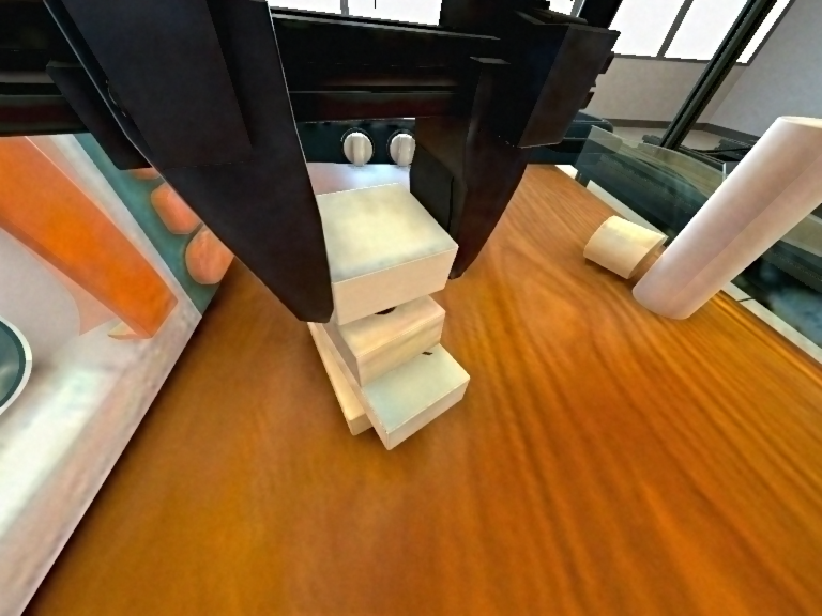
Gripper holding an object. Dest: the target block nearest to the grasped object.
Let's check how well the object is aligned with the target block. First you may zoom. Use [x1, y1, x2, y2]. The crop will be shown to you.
[250, 180, 520, 450]
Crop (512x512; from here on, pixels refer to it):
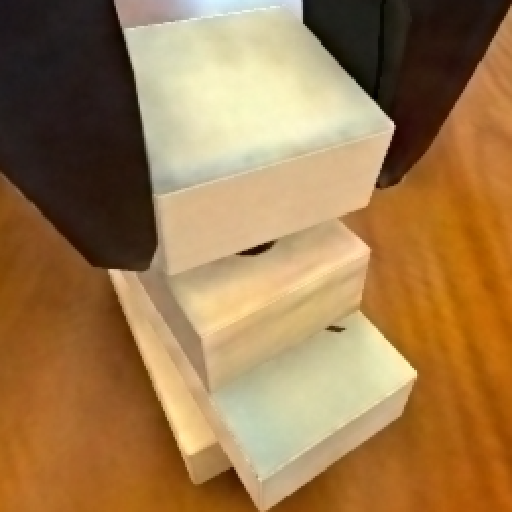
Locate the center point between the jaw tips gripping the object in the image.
(229, 163)
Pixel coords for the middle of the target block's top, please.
(243, 231)
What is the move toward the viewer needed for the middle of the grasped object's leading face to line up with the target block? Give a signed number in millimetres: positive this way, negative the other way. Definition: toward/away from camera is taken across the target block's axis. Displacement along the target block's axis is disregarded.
2.4
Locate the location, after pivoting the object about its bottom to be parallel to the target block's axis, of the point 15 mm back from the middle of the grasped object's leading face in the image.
(225, 73)
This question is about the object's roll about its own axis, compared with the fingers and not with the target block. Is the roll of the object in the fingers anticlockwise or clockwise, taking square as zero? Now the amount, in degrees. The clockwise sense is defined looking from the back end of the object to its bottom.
0°
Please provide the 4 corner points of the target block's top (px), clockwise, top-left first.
(117, 214), (274, 157), (373, 249), (199, 338)
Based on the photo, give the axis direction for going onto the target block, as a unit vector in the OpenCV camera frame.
[-0.05, 0.70, 0.71]
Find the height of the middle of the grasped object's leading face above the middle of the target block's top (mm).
11.0 mm
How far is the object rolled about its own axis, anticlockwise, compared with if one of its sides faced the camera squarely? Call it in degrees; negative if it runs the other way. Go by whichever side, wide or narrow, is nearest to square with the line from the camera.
25
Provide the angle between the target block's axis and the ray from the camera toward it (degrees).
46°
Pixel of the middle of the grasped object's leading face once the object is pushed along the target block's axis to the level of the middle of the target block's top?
(235, 221)
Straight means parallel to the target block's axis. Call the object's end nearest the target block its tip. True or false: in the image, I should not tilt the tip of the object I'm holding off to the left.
True
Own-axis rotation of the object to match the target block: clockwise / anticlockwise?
Anticlockwise
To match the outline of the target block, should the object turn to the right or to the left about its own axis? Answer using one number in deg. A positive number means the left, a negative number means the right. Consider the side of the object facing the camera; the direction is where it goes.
-6
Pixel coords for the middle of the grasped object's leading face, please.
(231, 168)
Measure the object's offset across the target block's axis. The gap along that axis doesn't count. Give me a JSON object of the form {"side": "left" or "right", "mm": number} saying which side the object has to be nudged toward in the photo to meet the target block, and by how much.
{"side": "right", "mm": 1.3}
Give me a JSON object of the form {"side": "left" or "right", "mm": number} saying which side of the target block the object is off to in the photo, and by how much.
{"side": "left", "mm": 1.3}
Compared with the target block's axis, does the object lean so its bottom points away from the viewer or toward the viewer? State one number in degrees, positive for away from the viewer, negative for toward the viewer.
8
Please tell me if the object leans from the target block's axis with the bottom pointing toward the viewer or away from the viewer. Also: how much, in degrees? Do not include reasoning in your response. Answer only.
Away, 8°
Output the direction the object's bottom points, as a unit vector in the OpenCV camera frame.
[-0.14, 0.59, 0.79]
